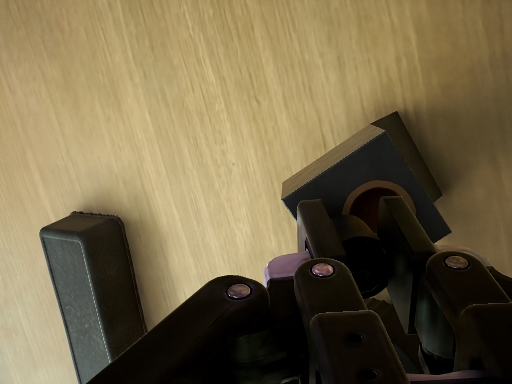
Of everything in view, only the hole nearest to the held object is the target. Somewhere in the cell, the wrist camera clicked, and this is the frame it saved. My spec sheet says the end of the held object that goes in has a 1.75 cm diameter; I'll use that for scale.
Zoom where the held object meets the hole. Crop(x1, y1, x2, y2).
crop(240, 150, 440, 350)
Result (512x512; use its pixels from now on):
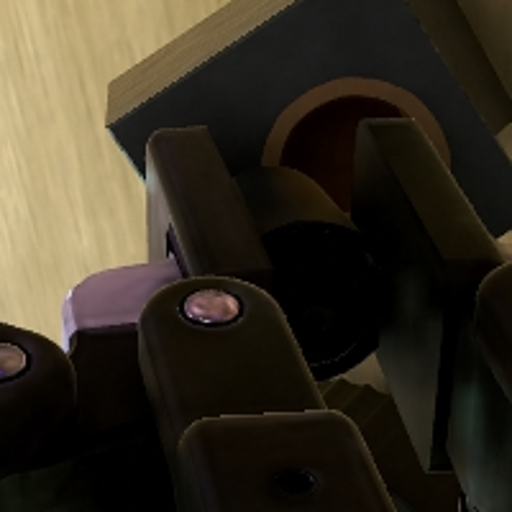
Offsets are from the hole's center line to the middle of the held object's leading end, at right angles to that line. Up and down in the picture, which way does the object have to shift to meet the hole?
Up
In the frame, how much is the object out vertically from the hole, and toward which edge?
6.2 mm, toward the bottom edge
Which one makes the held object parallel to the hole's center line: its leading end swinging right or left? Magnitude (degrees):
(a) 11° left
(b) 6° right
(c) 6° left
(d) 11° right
b
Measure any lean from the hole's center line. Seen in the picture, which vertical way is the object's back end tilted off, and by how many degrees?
Down, 7°
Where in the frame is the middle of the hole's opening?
[355, 170]
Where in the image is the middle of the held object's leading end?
[267, 226]
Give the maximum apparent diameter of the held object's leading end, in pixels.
132 px
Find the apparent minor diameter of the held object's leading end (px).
121 px
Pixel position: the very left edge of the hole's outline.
[278, 169]
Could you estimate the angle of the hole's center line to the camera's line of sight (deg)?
15°
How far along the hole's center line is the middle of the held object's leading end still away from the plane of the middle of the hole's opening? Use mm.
Hard to tell from nearly end-on: about 0 to 15 mm. A side view would settle it.
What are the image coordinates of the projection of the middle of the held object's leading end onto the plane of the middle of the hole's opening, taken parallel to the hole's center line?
[265, 219]
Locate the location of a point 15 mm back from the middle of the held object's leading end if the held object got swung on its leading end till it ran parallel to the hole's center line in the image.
[280, 260]
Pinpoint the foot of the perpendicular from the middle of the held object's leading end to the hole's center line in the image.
[359, 176]
